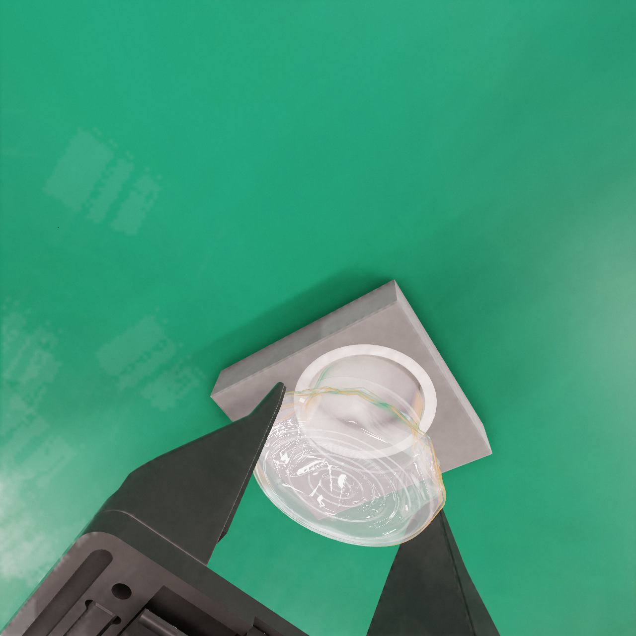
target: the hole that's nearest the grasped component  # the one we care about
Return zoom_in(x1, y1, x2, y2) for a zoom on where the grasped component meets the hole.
zoom_in(210, 220, 520, 530)
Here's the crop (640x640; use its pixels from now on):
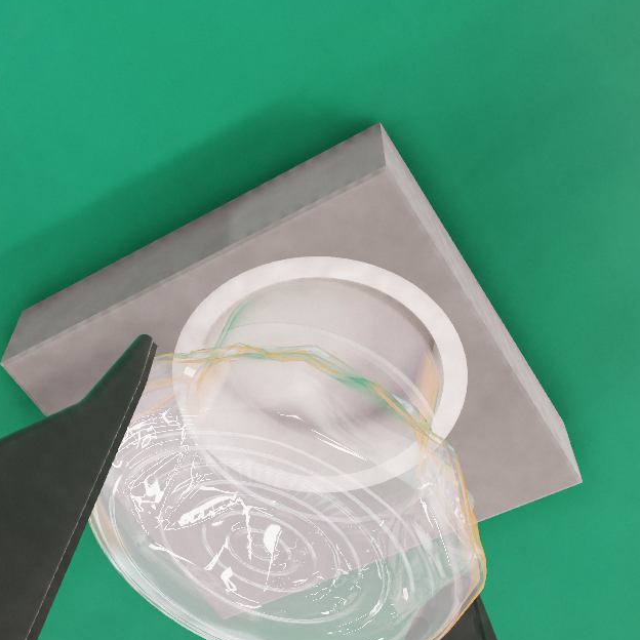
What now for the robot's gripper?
Tilt the grasped component's rear end 15° right and 7° towards the camera, pivoting on its leading end. Move the grasped component 2 mm left and 11 mm away from the camera. Then slide it straight in.
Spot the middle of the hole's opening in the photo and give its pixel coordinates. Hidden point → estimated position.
(317, 382)
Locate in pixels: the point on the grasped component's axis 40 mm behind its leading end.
(264, 543)
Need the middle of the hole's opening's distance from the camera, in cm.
21.0 cm
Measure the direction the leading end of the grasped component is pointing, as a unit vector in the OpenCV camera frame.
[0.32, -0.56, 0.77]
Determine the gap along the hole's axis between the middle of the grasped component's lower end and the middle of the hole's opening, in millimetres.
10 mm
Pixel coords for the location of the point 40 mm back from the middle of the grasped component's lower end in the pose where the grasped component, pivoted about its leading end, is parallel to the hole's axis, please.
(330, 531)
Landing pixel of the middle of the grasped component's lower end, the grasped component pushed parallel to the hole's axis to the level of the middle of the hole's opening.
(326, 338)
